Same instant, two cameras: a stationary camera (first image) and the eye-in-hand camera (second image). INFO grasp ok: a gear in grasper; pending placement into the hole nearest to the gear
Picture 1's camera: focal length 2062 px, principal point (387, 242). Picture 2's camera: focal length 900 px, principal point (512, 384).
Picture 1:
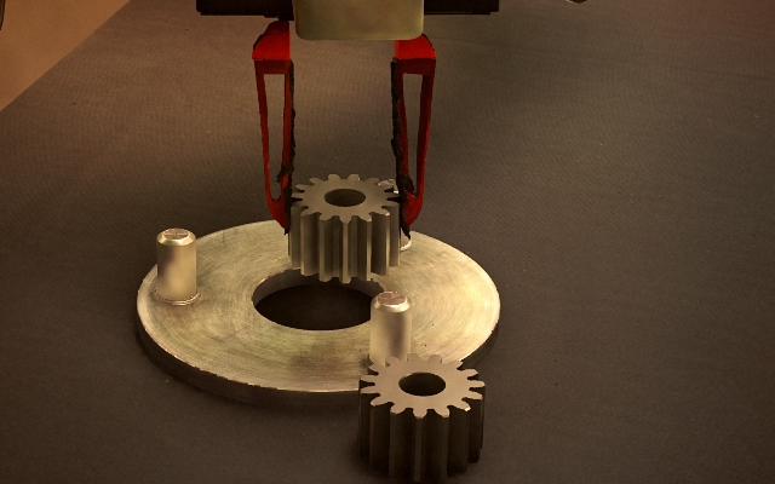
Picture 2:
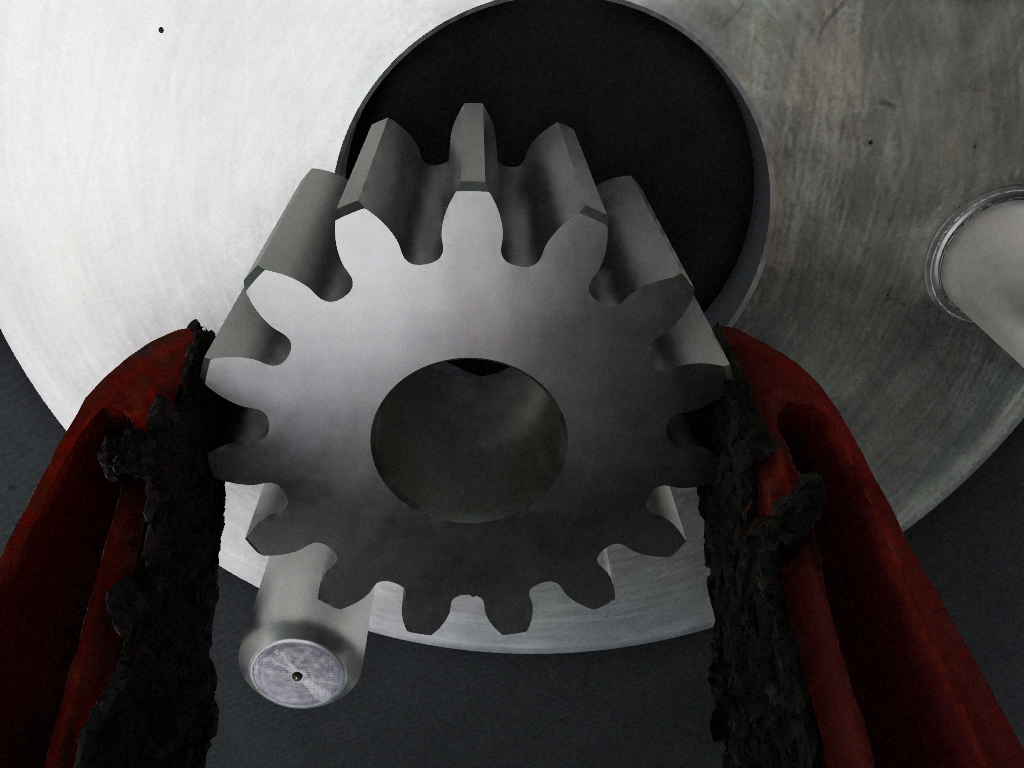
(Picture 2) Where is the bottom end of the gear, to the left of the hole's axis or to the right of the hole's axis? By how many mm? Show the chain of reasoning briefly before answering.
Leading end at (471, 311), hole at (554, 230)
Gap along the axis ≈ 15.1 mm
Pushed straight in, it lands at (473, 257)
Its miss has a component of 82.3 px to the left
Scale that way ≈ 8.5 px/mm
Offset = 82.3 / 8.5 = 9.7 mm
Answer: Left, 9.7 mm

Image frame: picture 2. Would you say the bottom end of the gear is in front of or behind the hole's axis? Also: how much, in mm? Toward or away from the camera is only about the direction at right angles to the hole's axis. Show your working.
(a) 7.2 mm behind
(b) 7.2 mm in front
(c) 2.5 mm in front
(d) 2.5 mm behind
Picture 2: leading end at (471, 311), hole at (554, 230)
Picture 1: leading end at (344, 257), hole at (319, 297)
Let g be the gap along the axis, d the offset away from picture 2's camera, and s the offset to the right in picture 2
s ≈ -9.7 mm
In picture 2 it looks 6.5 mm out along the axis: 0.35 g + 0.93 d + 0.12 s = 6.5
In picture 1 it looks 15.0 mm out along the axis: 0.88 g + 0.47 d - 0.05 s = 15.0
Solving: g = 15.1 mm, d = 2.5 mm
Answer: d

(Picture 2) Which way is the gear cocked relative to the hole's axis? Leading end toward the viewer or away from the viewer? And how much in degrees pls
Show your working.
If it were straight, the gear would be seen about 25° from end-on
It's seen about 25° from end-on
Its back end leans 25 - 25 = 0°
Answer: 0°
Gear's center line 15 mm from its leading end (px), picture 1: (344, 222)
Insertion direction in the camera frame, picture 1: [-0.03, 0.89, 0.45]
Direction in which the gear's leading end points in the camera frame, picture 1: [-0.01, 0.89, 0.45]
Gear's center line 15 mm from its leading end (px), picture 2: (470, 382)
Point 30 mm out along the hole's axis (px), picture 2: (575, 348)
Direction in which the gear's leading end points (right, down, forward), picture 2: [-0.03, -0.49, 0.87]
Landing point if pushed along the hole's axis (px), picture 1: (343, 292)

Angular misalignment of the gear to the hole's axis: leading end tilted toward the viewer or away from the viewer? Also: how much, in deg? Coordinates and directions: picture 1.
0°
